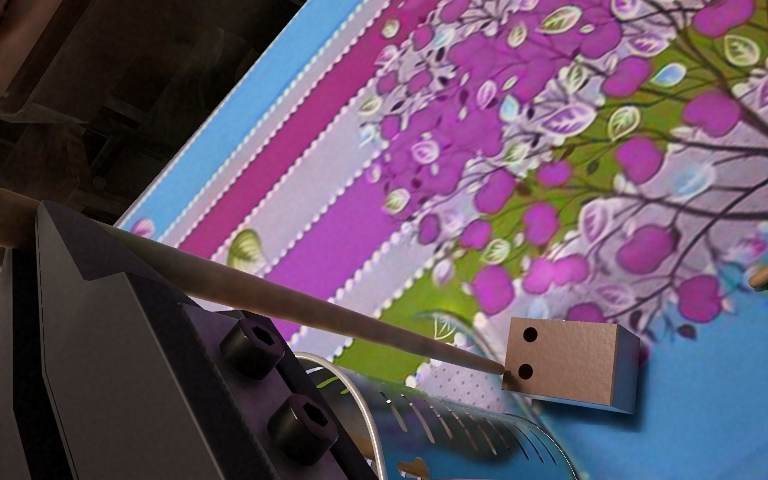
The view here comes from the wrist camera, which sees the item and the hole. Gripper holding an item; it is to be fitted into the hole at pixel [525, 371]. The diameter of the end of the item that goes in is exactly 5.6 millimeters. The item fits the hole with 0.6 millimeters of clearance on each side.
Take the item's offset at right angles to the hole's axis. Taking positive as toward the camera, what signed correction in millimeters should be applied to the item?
+9.4 mm
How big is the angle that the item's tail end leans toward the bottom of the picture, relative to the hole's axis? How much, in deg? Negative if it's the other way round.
0.6
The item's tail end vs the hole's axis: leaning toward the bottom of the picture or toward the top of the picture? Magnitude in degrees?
down, 0.6°
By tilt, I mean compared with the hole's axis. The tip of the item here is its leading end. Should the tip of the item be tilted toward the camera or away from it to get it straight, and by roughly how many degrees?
Toward the camera, 11.3°
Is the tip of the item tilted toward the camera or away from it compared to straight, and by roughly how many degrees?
Away from the camera, 11.3°
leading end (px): [500, 370]
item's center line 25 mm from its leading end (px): [482, 364]
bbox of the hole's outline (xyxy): [518, 363, 533, 379]
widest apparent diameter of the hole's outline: 16 px
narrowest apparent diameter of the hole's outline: 15 px
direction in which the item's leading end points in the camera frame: [0.46, 0.27, 0.85]
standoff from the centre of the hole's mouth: 3.6 mm
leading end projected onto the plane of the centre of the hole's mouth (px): [504, 371]
